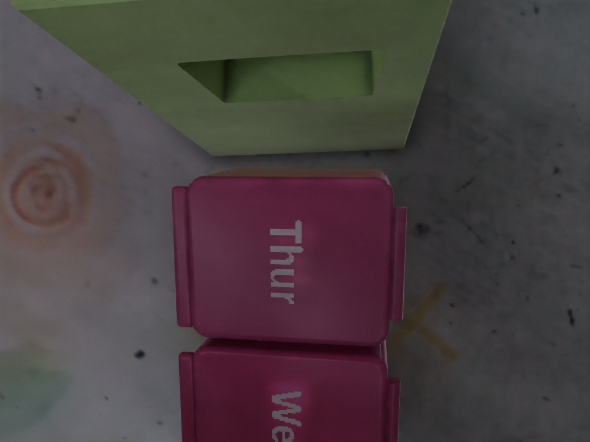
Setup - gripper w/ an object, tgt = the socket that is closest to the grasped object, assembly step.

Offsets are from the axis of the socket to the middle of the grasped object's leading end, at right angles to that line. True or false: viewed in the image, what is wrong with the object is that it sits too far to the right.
True
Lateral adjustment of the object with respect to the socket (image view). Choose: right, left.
Left
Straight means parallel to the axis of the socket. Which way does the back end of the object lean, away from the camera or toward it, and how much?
Away from the camera, 15.1 degrees.
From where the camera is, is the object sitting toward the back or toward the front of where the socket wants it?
front
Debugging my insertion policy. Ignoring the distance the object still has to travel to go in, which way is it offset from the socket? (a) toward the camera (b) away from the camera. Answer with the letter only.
a
